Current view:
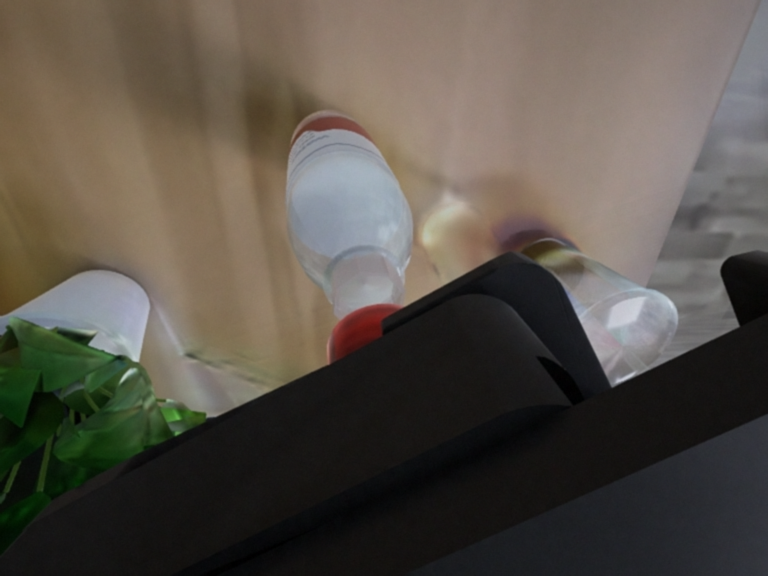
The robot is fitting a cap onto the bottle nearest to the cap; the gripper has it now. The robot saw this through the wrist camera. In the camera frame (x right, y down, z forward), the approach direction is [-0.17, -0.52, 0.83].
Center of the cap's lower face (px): (380, 347)
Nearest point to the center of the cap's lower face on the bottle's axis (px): (382, 351)
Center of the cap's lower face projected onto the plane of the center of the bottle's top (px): (368, 298)
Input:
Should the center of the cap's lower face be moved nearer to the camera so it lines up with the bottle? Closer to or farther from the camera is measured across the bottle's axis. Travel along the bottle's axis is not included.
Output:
No
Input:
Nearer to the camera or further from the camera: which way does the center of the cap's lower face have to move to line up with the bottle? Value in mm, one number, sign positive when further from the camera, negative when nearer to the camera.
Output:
2.1
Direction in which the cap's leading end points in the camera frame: [-0.16, -0.53, 0.84]
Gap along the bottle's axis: 27.3 mm
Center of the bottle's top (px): (369, 303)
